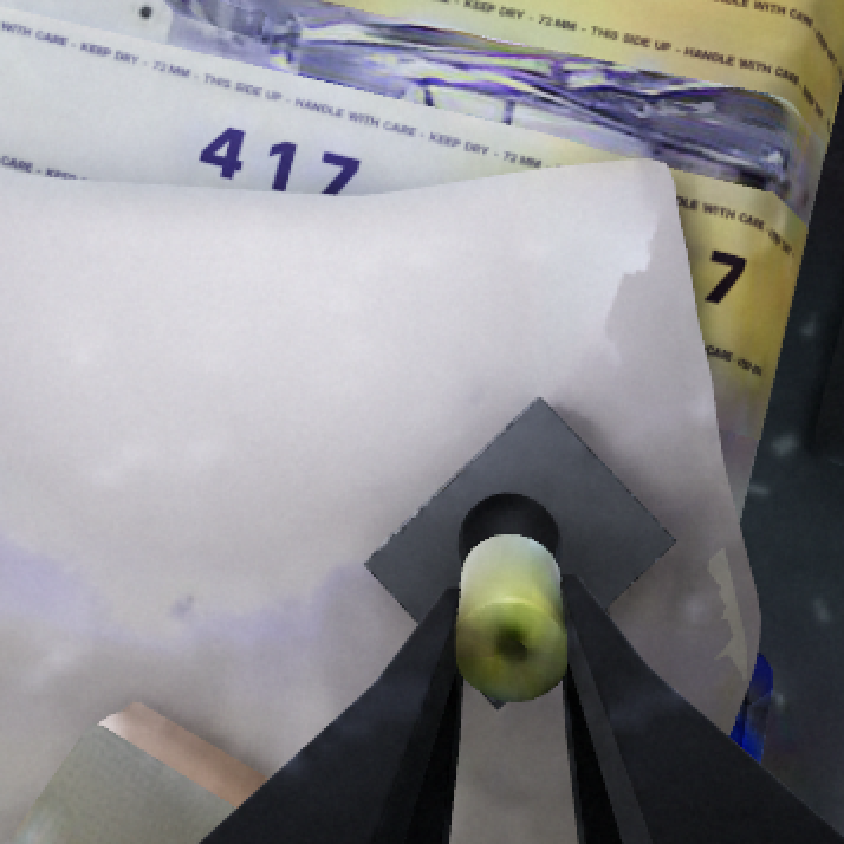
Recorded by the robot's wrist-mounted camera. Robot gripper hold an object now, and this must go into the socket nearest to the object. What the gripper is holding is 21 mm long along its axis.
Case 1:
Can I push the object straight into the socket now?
Not yet. Swing the object's back end 14° up in the image, pivoting on its leading end. Then push it straight in.
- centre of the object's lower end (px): [511, 579]
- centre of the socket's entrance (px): [510, 546]
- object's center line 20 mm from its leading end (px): [511, 648]
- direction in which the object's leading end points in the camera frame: [0.01, -0.23, 0.97]
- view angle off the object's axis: 32°
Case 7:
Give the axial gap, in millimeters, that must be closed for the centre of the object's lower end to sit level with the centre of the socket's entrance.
Hard to tell when looking along the axis: about 15 to 31 mm. A side view would settle it.
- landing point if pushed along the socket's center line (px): [511, 545]
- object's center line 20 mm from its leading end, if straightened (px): [511, 619]
